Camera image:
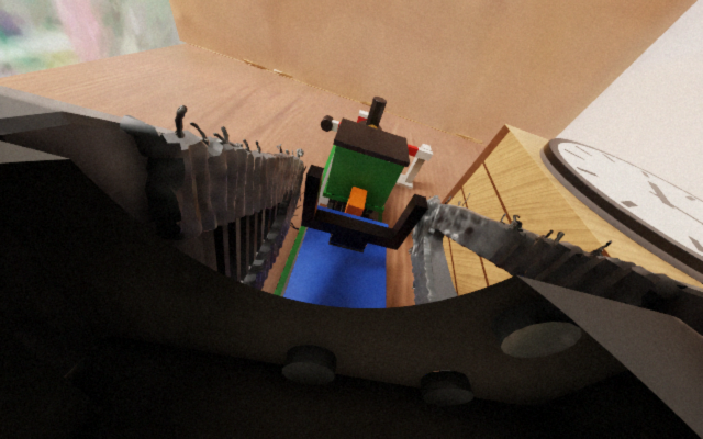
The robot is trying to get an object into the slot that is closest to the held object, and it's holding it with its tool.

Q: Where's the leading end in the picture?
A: (347, 242)
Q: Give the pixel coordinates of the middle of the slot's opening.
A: (347, 241)
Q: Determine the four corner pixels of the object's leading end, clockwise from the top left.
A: (332, 233), (363, 241), (362, 251), (329, 243)
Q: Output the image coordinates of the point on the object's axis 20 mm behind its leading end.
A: (356, 220)
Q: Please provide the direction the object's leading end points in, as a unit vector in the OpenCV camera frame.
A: [-0.24, 0.64, 0.72]
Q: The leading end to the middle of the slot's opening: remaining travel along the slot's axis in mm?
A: 14.6 mm
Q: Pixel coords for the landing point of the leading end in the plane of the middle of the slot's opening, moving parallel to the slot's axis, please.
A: (341, 255)
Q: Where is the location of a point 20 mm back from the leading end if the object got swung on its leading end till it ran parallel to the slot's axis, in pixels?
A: (356, 220)
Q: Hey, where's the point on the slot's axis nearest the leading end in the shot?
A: (352, 228)
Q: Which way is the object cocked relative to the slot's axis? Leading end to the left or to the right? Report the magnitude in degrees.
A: 1° right
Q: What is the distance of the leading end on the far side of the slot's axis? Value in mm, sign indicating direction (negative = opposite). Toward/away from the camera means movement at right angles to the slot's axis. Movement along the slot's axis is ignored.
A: -11.8
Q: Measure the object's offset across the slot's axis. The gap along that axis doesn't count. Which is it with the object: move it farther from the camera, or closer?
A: Move it farther from the camera, 11.8 mm.
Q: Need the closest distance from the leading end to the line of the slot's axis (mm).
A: 11.8
